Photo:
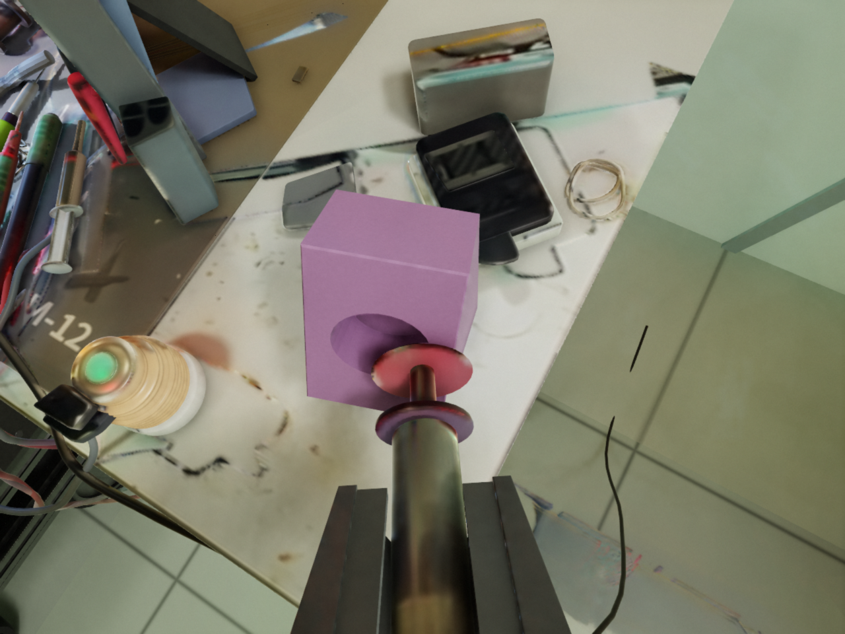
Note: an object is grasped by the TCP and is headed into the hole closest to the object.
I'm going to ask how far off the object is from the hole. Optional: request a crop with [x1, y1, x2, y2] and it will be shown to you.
[120, 134, 620, 634]
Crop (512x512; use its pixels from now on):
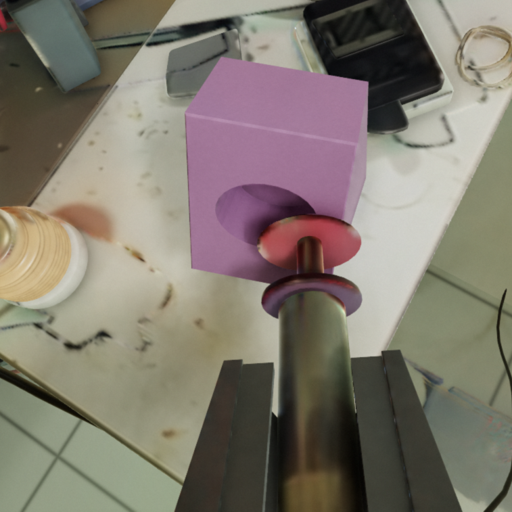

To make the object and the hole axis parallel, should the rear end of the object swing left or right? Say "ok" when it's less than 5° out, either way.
left

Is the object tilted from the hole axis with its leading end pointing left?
yes

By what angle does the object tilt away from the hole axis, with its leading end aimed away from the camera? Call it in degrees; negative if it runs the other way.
-1

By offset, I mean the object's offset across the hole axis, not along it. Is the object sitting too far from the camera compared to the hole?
Yes

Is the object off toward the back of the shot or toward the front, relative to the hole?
Toward the back

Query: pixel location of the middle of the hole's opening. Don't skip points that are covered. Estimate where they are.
[266, 217]

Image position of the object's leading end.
[309, 239]

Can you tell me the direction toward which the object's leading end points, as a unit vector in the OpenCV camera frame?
[-0.03, -0.67, 0.74]

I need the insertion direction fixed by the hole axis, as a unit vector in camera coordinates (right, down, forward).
[0.16, -0.61, 0.78]

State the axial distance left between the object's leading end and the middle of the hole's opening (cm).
0.29

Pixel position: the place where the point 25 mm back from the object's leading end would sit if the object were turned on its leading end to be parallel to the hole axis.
[295, 296]

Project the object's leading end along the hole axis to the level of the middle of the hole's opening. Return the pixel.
[310, 233]
